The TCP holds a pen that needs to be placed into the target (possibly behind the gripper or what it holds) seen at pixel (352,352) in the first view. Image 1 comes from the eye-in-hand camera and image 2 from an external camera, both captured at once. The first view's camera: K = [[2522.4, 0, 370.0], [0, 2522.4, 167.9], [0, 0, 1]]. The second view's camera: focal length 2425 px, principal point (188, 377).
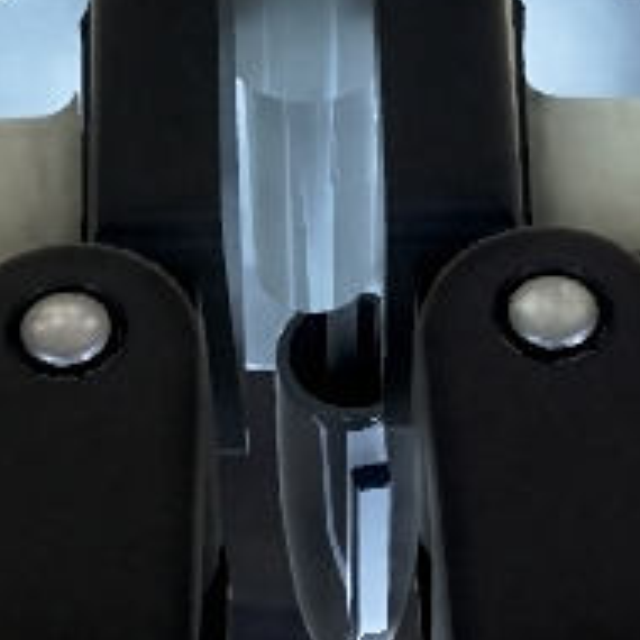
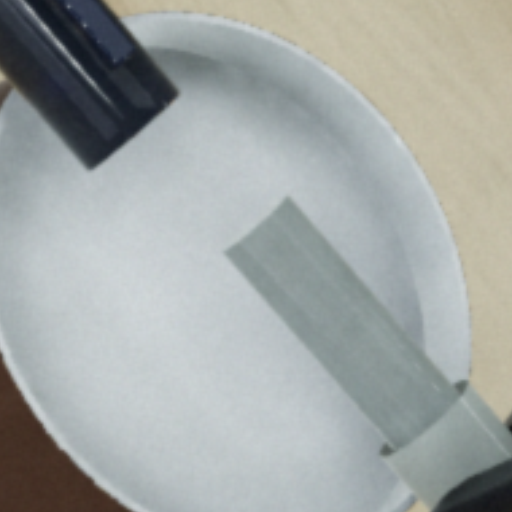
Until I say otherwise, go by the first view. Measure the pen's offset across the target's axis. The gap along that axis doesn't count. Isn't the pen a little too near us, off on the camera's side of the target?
Yes
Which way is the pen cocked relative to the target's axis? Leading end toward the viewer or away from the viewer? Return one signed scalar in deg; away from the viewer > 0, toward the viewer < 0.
0
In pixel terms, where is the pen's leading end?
(314, 262)
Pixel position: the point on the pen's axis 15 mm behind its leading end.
(310, 140)
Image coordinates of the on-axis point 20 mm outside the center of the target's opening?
(352, 203)
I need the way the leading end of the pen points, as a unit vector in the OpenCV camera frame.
[0.00, 0.60, 0.80]
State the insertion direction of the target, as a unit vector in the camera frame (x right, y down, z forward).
[-0.01, 0.60, 0.80]
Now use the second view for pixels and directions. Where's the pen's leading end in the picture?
(254, 223)
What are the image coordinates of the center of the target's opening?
(135, 133)
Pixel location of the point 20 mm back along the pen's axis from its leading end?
(381, 369)
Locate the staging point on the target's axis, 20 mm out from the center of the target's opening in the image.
(263, 283)
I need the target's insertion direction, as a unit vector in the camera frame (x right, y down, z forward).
[-0.65, -0.75, -0.12]
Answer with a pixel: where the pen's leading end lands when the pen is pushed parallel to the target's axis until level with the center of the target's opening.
(159, 112)
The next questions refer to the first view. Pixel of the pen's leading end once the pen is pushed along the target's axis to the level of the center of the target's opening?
(316, 369)
